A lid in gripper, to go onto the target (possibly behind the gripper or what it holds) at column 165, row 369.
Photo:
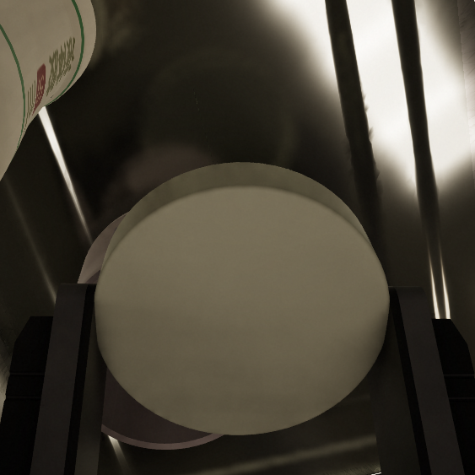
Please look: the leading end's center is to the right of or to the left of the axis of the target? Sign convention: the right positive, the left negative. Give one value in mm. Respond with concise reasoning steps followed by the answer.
Leading end at [238, 290], target at [165, 369]
Gap along the axis ≈ 7.2 mm
Pushed straight on, it lands at [236, 273]
Its miss has a component of 72.9 px to the right
Scale that way ≈ 4.75 px/mm
Offset = 72.9 / 4.75 = 15.3 mm
Final answer: 15.3

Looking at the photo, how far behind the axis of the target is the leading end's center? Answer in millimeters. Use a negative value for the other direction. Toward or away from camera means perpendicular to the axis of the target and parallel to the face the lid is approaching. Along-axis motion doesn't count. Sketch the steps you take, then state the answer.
Leading end at [238, 290], target at [165, 369]
Gap along the axis ≈ 7.2 mm
Pushed straight on, it lands at [236, 273]
Its miss has a component of 94.4 px toward the viewer
Scale that way ≈ 4.06 px/mm
Offset = 94.4 / 4.06 = 23.3 mm
Final answer: -23.3

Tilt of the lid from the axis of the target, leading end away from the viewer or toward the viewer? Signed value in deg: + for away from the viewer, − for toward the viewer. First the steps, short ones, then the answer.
If it were straight, the lid would be seen about 30° from end-on
It's seen about 32° from end-on
Its rear end leans 32 - 30 = 2° away from the viewer, so its leading end points toward the viewer
Final answer: -2
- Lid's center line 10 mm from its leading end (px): [241, 319]
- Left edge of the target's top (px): [60, 372]
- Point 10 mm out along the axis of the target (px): [163, 399]
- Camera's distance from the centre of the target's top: 14.5 cm
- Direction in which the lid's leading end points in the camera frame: [-0.01, -0.45, 0.89]
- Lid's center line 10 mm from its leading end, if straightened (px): [242, 318]
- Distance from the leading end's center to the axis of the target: 27.9 mm
